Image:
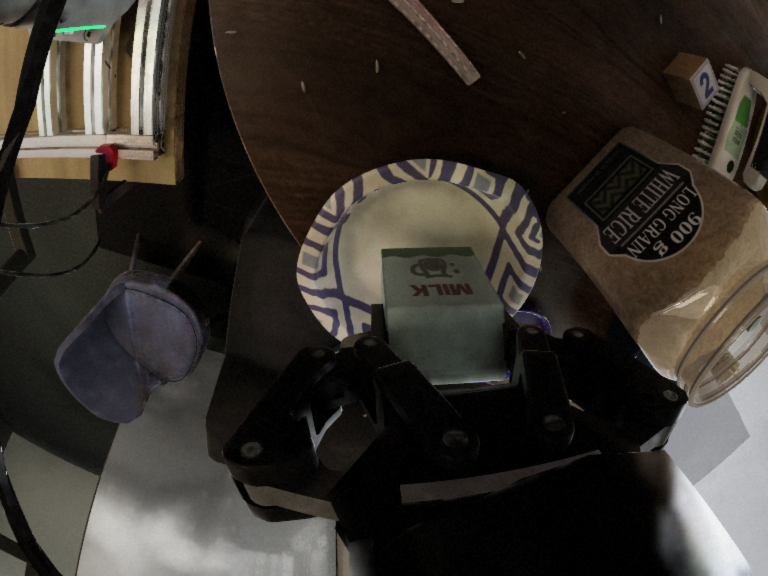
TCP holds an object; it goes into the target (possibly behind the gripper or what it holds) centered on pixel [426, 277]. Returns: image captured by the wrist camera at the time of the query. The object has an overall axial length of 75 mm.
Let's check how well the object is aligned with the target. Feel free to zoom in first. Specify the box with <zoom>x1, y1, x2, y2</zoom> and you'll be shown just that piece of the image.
<zoom>240, 90, 650, 500</zoom>
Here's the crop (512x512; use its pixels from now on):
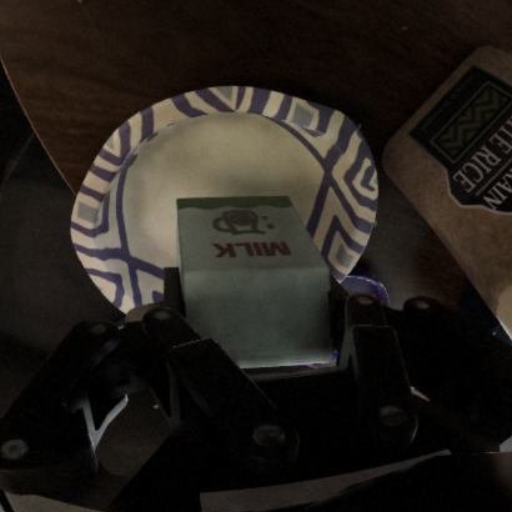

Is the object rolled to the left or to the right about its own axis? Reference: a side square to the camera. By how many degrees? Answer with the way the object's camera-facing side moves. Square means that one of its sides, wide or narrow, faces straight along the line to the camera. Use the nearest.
right, 15.5 degrees

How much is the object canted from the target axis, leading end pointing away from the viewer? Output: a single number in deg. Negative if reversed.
4.3

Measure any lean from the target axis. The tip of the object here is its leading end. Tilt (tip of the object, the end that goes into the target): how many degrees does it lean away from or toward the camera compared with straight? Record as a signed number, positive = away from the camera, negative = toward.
4.3°
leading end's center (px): [229, 242]
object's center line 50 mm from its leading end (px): [247, 315]
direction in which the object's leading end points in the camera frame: [-0.05, -0.56, 0.82]
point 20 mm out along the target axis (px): [239, 261]
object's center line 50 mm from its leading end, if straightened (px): [248, 322]
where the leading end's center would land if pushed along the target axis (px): [227, 236]
